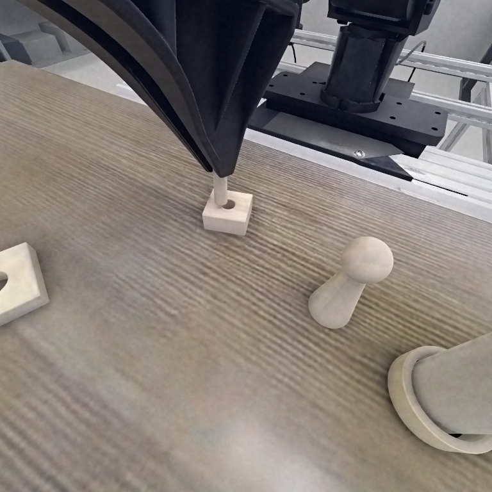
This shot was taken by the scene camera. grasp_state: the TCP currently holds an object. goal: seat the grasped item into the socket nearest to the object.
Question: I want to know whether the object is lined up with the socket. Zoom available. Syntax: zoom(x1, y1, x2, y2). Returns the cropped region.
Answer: zoom(160, 140, 260, 240)
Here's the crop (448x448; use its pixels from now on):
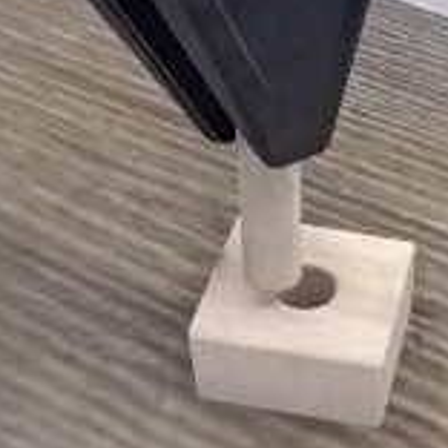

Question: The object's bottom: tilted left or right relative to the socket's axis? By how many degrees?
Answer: left, 1°

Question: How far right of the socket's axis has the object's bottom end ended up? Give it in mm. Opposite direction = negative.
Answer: -5.0

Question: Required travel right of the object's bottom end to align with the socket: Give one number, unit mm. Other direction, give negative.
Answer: +5.0

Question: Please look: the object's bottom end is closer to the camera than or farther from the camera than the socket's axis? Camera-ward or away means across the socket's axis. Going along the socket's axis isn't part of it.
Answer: closer

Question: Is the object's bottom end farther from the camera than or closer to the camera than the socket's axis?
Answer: closer

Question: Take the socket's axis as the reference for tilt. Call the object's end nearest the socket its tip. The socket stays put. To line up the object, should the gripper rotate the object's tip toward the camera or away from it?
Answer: Rotate the tip 7° away from the camera.

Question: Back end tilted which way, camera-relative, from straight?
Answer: Away from the camera.

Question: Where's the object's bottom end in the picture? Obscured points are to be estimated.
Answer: x=272, y=277

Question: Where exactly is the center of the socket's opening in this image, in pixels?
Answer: x=305, y=285

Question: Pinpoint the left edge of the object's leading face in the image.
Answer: x=243, y=277

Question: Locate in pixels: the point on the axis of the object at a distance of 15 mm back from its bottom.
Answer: x=269, y=191

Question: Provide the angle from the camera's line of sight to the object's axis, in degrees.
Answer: 54°

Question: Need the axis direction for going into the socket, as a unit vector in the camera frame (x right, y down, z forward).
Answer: [-0.03, 0.60, 0.80]

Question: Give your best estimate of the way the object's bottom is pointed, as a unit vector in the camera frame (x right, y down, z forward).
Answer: [-0.05, 0.69, 0.72]

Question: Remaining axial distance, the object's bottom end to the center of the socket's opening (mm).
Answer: 3.5 mm

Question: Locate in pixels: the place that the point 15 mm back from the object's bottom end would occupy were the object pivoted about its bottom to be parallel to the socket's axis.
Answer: x=267, y=198

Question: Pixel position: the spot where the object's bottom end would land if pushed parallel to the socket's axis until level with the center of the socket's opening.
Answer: x=273, y=293

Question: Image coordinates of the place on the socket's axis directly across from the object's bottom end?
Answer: x=304, y=268
